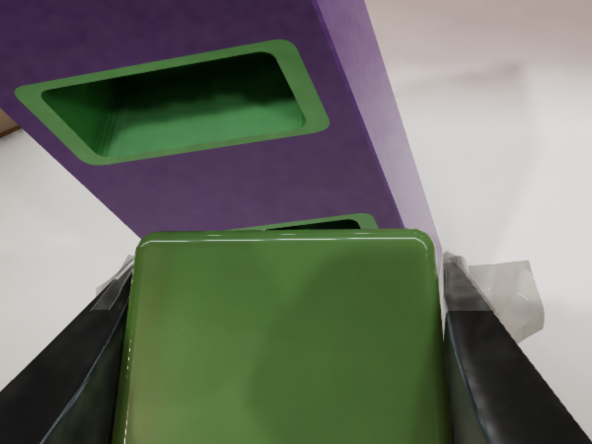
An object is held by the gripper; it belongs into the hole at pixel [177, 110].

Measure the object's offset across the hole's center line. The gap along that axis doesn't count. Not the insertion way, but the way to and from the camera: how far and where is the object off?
7.5 mm too close to the camera
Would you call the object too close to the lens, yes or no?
Yes
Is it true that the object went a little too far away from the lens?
No
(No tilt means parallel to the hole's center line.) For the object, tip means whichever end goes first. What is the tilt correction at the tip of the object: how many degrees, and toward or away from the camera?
13° away from the camera
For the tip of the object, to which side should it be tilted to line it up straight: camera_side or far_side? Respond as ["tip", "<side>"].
["tip", "far_side"]
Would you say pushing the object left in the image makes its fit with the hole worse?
No
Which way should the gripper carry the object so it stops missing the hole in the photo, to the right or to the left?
It should carry it to the left.
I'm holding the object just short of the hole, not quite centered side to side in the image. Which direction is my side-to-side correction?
Leftward.
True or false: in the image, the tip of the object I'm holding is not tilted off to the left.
False
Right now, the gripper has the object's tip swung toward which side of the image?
Left
